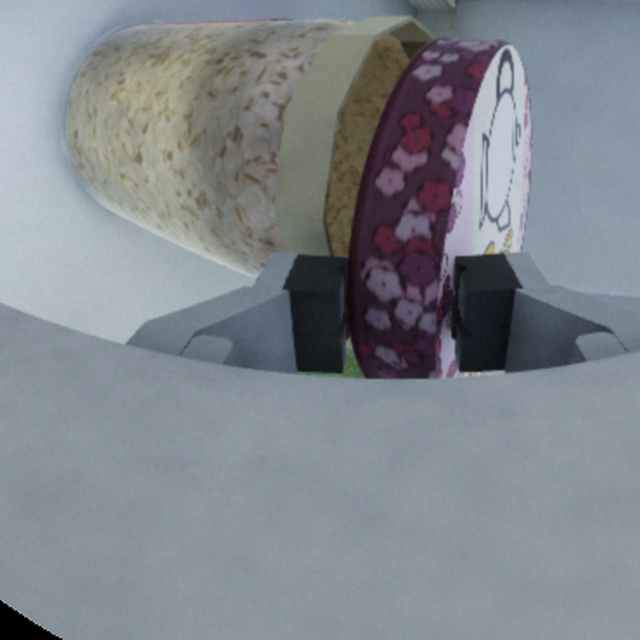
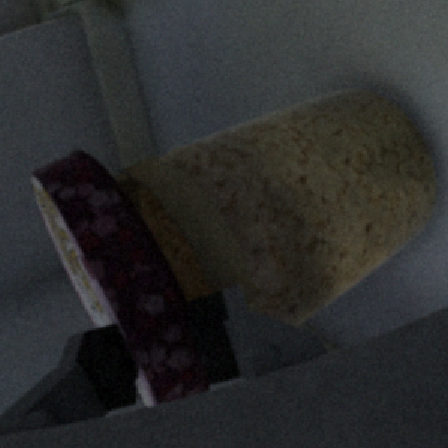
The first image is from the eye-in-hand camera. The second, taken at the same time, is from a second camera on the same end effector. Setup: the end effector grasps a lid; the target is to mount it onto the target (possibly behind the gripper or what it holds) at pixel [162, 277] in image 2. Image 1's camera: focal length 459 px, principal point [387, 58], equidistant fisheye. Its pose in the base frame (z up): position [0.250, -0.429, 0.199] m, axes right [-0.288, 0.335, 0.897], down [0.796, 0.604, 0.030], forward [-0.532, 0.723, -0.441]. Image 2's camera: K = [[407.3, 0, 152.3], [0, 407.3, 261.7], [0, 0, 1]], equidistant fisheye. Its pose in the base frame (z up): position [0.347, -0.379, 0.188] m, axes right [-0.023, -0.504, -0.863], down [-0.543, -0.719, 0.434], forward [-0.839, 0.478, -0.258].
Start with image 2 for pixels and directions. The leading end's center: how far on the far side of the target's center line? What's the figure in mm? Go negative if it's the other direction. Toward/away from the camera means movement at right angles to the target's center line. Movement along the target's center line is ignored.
-13.3
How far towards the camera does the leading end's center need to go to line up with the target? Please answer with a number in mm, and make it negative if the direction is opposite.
-13.3
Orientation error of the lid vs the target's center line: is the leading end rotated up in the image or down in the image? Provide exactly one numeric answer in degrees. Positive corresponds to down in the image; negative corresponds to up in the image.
-1
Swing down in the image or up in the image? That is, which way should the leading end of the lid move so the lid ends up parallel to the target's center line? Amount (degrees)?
1° down
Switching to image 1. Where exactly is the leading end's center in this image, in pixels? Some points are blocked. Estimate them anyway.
[438, 218]
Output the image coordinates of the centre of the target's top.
[408, 170]
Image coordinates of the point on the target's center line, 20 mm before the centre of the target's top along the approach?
[470, 178]
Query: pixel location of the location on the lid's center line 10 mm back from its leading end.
[472, 223]
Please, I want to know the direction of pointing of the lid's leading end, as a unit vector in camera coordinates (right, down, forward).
[-0.89, -0.02, 0.45]
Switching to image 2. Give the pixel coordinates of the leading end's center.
[132, 277]
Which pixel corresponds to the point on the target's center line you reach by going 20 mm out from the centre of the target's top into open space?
[120, 299]
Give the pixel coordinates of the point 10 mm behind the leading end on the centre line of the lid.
[109, 290]
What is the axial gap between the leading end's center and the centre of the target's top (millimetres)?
14.1
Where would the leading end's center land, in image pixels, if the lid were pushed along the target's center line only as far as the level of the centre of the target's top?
[164, 261]
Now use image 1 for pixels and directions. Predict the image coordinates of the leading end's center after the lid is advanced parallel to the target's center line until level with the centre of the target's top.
[394, 210]
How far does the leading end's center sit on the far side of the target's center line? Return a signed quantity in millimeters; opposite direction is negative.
-6.0
